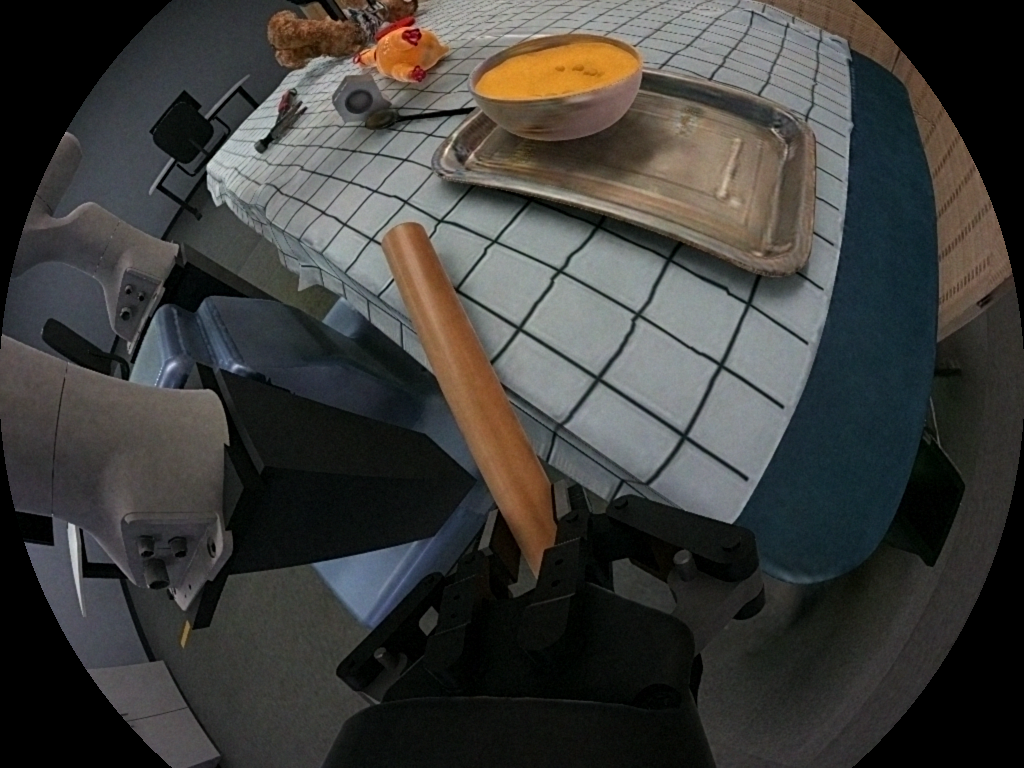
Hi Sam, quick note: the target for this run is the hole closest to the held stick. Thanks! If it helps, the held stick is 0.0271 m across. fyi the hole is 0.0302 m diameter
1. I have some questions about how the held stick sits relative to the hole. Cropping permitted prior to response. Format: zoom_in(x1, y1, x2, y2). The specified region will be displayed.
zoom_in(210, 0, 600, 390)
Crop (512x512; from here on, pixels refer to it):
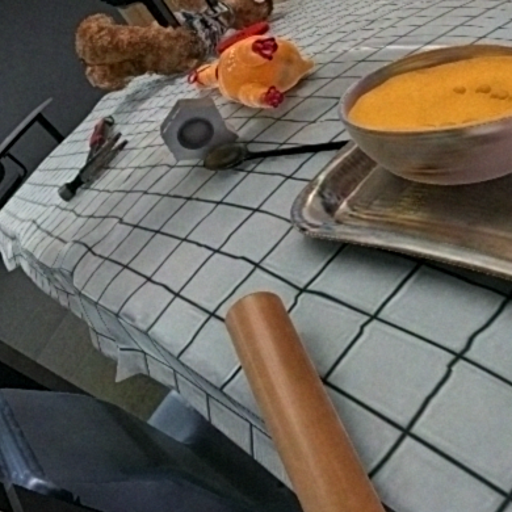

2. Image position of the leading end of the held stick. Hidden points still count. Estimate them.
(253, 311)

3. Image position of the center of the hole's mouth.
(195, 133)

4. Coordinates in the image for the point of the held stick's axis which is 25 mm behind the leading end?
(271, 353)

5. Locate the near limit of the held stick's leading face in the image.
(247, 293)

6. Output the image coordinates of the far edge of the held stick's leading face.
(258, 328)

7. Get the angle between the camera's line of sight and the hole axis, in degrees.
17.6

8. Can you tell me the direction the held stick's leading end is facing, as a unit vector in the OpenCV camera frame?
[-0.44, -0.88, 0.15]

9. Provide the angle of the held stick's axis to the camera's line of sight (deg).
52.2

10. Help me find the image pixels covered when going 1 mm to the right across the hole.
1.3

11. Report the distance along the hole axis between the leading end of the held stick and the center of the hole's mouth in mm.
Unclear from this far: roughly 214 to 258 mm. A closer look would settle it.

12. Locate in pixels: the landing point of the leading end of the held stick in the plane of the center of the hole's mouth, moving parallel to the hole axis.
(200, 142)

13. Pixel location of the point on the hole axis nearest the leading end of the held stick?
(243, 296)

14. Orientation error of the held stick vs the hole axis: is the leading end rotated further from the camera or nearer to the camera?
nearer

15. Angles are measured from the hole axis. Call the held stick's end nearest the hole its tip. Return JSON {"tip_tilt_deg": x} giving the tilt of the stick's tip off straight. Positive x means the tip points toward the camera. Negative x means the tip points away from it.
{"tip_tilt_deg": 11.5}

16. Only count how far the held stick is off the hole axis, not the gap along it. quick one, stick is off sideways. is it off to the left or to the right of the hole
to the right

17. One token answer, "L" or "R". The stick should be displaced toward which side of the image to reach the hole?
L

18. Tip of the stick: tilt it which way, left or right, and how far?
3.8° to the right

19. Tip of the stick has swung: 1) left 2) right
1

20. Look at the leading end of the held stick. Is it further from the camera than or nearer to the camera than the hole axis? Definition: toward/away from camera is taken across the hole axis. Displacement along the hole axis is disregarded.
further
